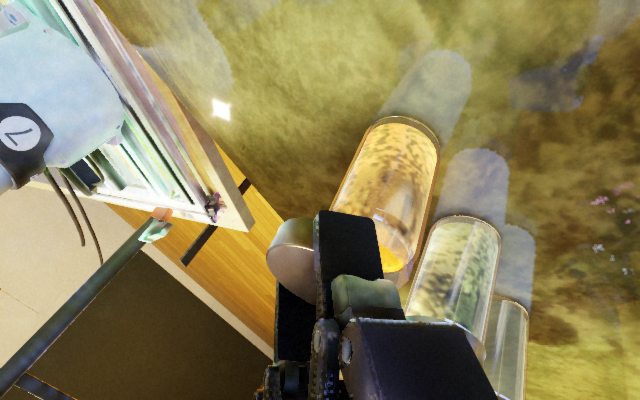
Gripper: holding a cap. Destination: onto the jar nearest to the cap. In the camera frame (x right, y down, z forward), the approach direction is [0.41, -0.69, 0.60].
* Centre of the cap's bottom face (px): (327, 255)
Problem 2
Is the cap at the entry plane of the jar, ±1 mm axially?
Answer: No
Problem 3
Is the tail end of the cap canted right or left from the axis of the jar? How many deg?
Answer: Right, 1°
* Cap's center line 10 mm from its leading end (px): (317, 275)
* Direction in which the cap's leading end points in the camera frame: [0.40, -0.69, 0.61]
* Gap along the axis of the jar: 3.9 mm
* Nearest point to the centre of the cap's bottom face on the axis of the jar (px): (357, 271)
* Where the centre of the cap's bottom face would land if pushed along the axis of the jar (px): (331, 248)
